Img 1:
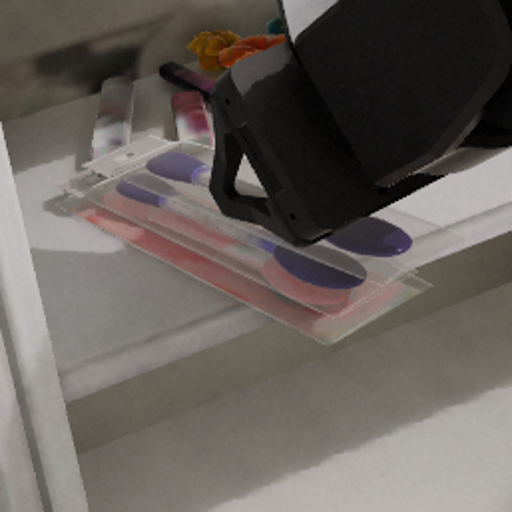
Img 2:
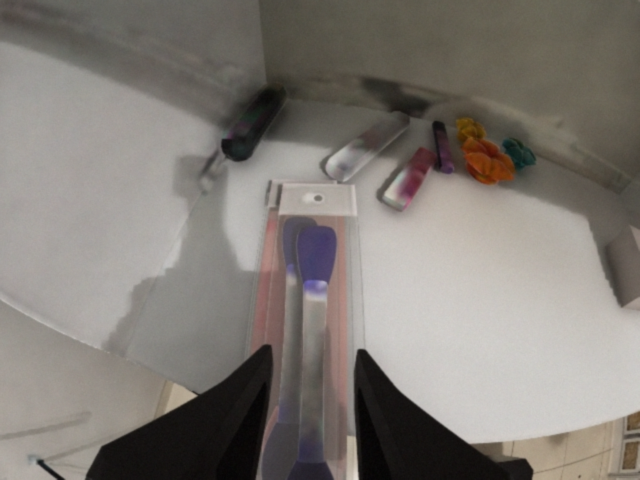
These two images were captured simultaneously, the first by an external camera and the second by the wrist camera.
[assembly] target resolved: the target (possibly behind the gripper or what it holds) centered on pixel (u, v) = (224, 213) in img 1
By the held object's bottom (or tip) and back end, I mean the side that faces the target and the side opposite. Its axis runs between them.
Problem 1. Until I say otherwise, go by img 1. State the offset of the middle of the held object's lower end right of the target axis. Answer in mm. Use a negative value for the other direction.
8
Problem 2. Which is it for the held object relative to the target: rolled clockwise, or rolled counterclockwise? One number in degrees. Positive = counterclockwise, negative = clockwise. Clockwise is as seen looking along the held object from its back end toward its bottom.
-0.1
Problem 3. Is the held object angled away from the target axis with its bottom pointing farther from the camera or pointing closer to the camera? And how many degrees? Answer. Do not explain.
0.8 deg closer
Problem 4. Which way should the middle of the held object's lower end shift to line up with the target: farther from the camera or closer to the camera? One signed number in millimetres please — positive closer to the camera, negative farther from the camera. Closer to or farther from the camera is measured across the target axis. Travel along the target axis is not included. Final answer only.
5
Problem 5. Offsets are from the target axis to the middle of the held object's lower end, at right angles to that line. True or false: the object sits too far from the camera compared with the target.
True
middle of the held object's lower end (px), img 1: (241, 199)
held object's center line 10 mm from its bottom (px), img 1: (238, 179)
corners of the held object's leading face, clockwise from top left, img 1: (81, 168), (150, 137), (455, 241), (372, 289)
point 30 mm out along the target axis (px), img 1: (214, 151)
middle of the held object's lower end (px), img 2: (314, 345)
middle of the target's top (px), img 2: (291, 343)
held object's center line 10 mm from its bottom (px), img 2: (313, 340)
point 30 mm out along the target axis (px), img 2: (284, 327)
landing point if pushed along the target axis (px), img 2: (314, 346)
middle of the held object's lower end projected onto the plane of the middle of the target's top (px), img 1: (242, 205)
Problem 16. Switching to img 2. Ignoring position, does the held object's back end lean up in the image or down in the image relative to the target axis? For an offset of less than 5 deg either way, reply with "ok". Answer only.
ok
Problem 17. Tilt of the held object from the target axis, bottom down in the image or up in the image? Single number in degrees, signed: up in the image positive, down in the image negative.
-1.1
